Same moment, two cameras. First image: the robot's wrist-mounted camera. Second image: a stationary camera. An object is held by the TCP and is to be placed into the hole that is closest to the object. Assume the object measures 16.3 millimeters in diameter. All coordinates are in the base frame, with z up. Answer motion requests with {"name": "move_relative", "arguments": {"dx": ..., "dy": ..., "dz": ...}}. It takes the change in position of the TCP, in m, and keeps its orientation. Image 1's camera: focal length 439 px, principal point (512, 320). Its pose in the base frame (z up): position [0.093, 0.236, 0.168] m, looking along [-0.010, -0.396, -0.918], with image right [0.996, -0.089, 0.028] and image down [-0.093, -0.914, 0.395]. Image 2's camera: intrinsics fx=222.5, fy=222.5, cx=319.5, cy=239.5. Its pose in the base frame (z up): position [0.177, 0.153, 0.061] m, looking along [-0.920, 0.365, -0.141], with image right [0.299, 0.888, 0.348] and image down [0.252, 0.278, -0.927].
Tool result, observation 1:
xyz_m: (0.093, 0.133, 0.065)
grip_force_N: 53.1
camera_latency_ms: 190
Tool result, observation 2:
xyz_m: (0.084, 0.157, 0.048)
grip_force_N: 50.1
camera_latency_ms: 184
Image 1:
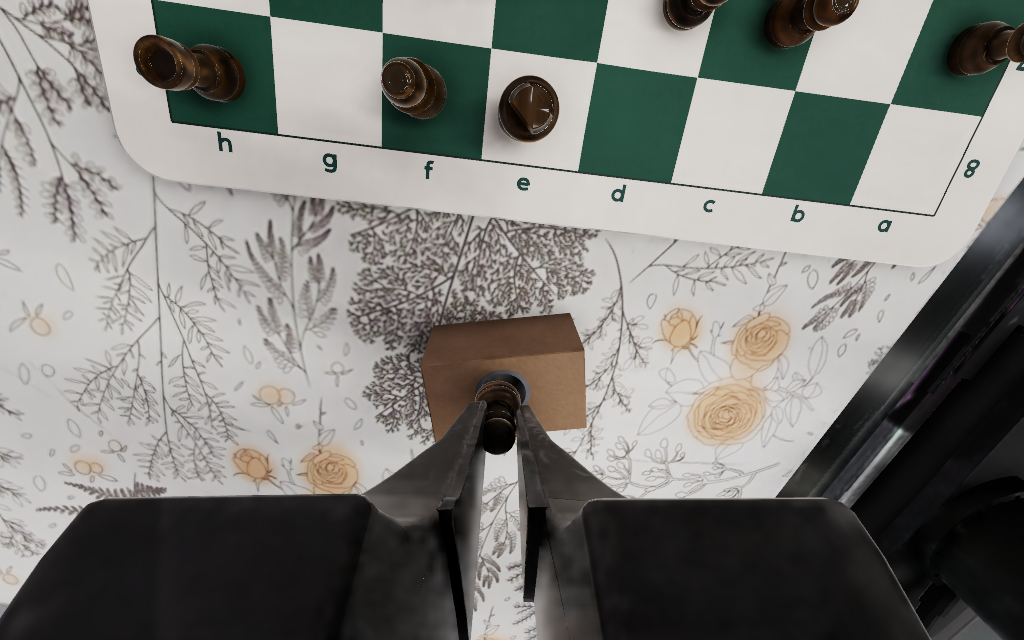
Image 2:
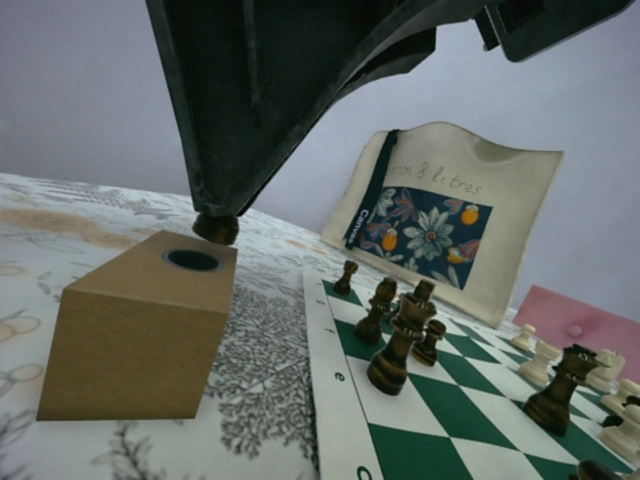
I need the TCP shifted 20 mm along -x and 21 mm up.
{"name": "move_relative", "arguments": {"dx": -0.020, "dy": 0.000, "dz": 0.021}}
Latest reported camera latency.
184 ms
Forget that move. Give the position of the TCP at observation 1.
(0.093, 0.133, 0.065)
